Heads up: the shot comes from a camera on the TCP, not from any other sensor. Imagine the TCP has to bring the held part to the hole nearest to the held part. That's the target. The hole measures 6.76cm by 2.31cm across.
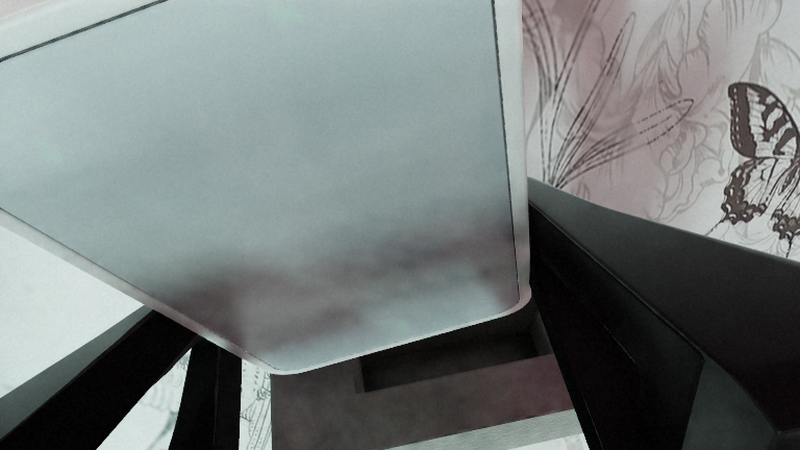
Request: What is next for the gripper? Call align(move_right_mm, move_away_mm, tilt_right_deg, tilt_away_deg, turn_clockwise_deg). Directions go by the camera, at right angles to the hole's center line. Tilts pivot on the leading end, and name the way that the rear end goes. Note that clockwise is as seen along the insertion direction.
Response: align(17.3, 4.2, 10, 5, 0)
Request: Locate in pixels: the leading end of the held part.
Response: [394, 306]
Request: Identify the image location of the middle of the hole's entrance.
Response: [455, 336]
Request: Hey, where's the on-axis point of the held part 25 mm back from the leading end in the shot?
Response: [366, 265]
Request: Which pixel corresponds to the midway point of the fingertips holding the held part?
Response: [364, 247]
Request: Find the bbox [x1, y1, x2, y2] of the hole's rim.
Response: [346, 285, 572, 394]
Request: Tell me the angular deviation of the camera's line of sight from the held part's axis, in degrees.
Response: 26
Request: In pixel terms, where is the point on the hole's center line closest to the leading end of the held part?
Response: [458, 289]
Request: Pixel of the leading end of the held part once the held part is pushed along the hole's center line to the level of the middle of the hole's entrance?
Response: [401, 351]
